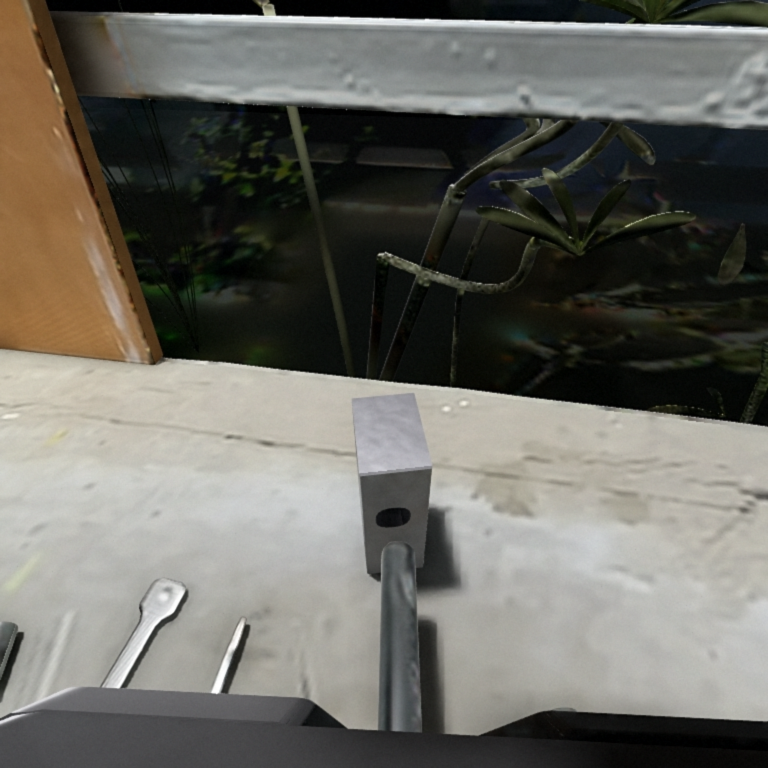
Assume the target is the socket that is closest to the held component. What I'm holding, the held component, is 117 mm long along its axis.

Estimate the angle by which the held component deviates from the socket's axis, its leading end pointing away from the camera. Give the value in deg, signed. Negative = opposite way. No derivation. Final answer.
6
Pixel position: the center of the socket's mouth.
(393, 517)
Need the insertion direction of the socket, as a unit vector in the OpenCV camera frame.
[-0.12, -0.67, 0.73]
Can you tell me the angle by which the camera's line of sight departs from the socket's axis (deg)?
59°
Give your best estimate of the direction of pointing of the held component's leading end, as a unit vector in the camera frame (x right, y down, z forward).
[0.02, -0.61, 0.79]
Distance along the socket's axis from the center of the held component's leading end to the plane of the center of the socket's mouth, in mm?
9.5 mm
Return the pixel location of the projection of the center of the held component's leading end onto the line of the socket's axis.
(397, 548)
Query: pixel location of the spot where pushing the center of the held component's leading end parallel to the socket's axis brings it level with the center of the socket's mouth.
(393, 516)
